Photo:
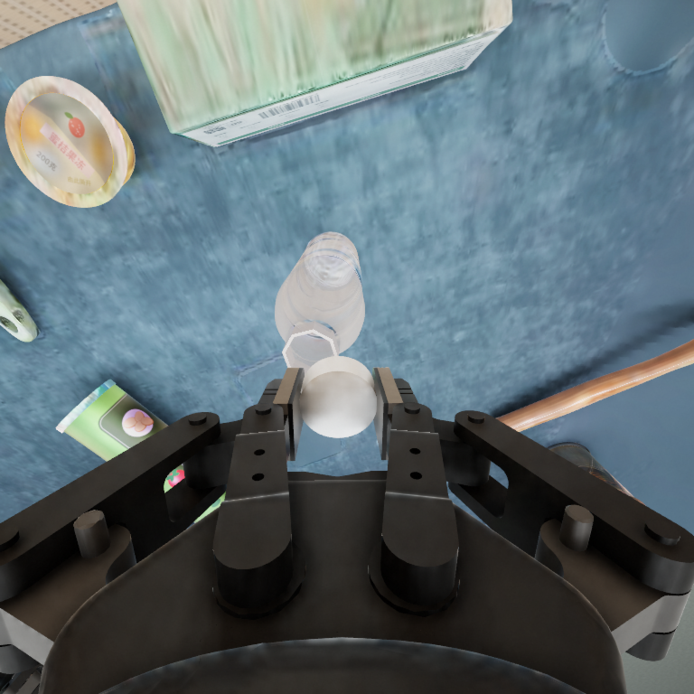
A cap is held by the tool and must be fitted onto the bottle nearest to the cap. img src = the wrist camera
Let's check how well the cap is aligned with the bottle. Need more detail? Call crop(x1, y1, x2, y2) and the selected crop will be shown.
crop(210, 260, 410, 460)
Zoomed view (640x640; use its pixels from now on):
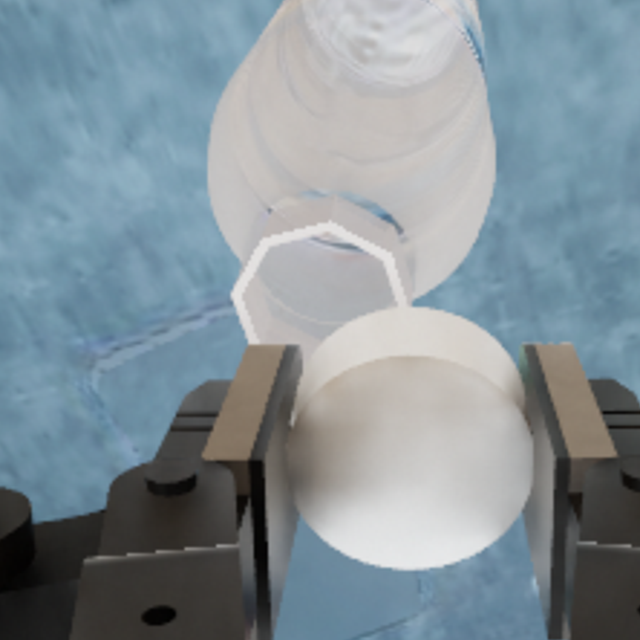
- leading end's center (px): (410, 412)
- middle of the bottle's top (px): (321, 305)
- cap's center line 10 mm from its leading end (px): (410, 453)
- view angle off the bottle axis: 25.6 degrees
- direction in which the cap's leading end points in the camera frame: [-0.02, -0.40, 0.91]
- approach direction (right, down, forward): [0.00, -0.40, 0.92]
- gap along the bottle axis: 14.1 mm
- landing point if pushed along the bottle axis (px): (413, 361)
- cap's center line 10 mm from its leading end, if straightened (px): (408, 453)
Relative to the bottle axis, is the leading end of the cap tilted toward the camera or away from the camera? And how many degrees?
0.1 degrees toward
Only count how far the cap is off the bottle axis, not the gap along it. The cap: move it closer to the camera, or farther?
Closer
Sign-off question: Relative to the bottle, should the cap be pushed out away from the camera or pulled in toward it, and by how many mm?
In toward the camera, 7.0 mm
